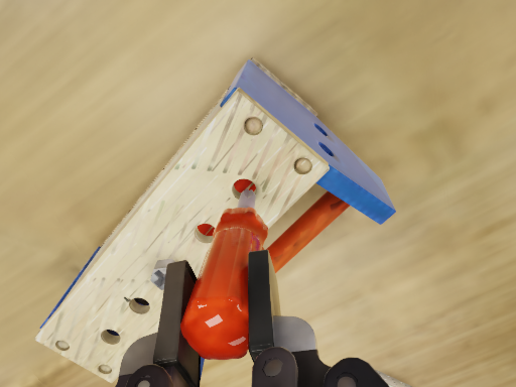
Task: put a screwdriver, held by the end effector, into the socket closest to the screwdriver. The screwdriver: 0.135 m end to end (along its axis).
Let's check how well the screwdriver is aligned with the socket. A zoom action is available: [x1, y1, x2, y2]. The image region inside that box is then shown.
[200, 130, 310, 240]
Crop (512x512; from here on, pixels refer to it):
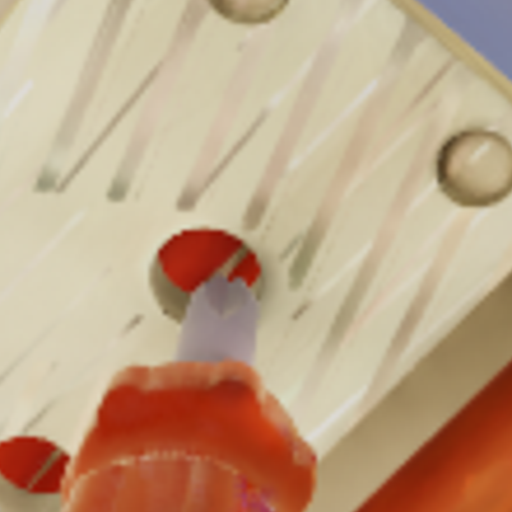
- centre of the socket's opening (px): (205,279)
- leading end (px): (228,290)
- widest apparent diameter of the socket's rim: 112 px
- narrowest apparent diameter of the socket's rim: 100 px
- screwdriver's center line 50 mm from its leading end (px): (197,443)
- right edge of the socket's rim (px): (261,290)
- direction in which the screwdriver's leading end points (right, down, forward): [0.04, -0.32, 0.94]
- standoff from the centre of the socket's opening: 2 mm
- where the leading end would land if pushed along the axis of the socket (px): (229,283)
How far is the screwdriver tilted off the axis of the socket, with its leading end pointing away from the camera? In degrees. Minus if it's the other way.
7
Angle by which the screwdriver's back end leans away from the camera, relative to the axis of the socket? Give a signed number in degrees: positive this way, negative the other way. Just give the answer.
-7
